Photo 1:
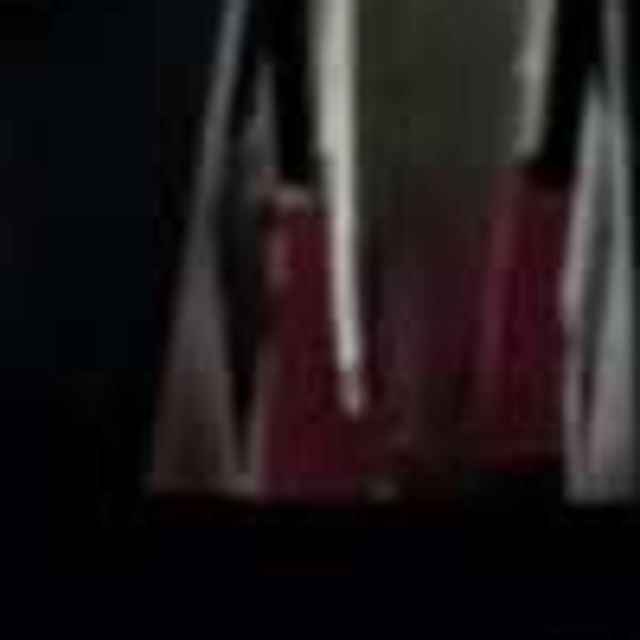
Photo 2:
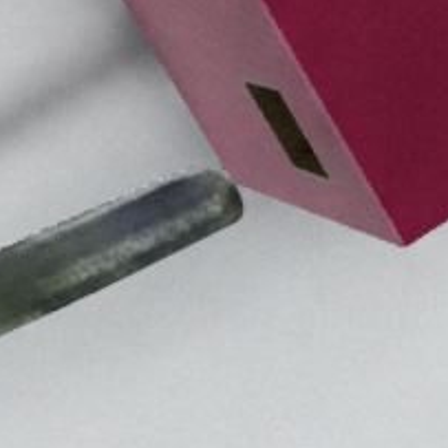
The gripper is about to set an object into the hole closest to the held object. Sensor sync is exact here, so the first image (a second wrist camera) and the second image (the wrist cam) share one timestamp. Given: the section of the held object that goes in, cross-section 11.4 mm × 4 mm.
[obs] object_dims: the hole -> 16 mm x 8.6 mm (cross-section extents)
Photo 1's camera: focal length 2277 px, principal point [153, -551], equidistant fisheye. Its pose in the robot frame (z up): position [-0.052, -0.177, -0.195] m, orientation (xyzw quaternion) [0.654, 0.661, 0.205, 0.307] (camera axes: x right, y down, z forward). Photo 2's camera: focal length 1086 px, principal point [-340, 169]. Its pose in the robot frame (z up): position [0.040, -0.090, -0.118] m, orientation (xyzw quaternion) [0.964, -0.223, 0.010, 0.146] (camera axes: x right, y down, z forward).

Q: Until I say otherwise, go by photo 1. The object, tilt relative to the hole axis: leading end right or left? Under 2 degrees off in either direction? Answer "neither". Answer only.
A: Left

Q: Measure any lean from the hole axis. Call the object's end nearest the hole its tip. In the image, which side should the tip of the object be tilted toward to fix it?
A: Right

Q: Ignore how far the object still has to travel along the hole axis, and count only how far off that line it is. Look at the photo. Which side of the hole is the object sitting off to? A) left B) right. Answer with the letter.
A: A

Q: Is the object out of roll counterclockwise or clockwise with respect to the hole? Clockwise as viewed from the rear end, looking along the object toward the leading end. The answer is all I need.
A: Counterclockwise

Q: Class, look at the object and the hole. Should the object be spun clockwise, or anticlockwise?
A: clockwise

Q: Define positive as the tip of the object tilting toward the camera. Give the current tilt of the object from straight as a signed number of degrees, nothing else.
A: 3

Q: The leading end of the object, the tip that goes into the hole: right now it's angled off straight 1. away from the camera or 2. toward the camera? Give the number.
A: 2

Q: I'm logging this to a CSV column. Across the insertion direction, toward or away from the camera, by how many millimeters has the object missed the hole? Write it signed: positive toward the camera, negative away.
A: -3.5
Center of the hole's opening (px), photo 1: [481, 509]
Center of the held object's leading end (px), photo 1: [414, 434]
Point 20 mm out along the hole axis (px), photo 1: [455, 406]
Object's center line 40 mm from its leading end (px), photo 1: [427, 125]
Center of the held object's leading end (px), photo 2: [231, 186]
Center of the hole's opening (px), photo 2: [285, 129]
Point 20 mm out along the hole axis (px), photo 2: [166, 208]
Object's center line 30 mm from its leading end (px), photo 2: [40, 272]
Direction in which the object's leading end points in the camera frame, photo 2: [0.89, -0.44, -0.14]
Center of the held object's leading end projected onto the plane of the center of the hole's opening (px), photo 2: [288, 148]
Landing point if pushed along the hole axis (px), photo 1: [429, 481]
